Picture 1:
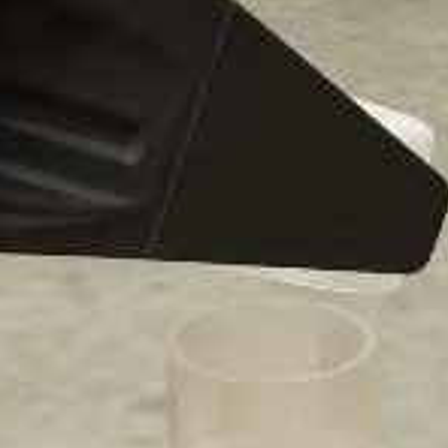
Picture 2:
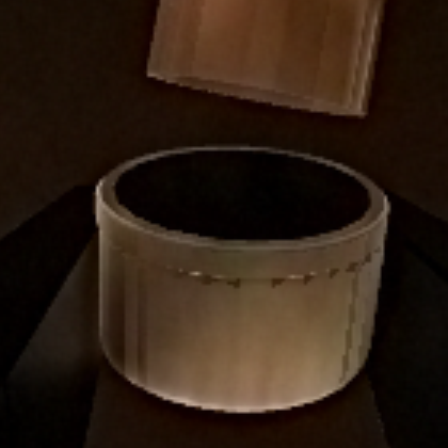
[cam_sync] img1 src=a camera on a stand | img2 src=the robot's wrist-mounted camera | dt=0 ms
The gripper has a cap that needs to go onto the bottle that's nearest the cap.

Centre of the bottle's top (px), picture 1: x=271, y=338
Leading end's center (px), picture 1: x=262, y=255
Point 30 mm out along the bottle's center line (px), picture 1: x=264, y=94
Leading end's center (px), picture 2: x=242, y=188
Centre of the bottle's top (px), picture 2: x=256, y=95
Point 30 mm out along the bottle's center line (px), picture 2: x=203, y=357
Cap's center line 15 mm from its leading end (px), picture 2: x=236, y=309
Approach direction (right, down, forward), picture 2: [0.19, -0.98, -0.07]
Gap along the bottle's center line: 10.4 mm
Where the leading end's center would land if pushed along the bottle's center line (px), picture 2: x=260, y=95
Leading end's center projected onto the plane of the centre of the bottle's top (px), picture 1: x=264, y=337
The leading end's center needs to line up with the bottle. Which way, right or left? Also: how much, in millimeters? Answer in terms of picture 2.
Left, 0.5 mm
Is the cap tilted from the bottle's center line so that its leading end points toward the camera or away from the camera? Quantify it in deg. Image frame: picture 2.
Toward, 18 degrees
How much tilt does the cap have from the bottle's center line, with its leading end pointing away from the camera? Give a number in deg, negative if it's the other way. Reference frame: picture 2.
-18
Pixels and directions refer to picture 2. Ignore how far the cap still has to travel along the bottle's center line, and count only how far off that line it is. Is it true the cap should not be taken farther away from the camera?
No
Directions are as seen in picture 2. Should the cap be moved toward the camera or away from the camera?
away from the camera
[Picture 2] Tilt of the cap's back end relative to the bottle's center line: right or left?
Right
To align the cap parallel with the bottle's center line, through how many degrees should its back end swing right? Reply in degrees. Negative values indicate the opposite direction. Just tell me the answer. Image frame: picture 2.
-8
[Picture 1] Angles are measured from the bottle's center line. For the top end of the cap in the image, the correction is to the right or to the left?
left
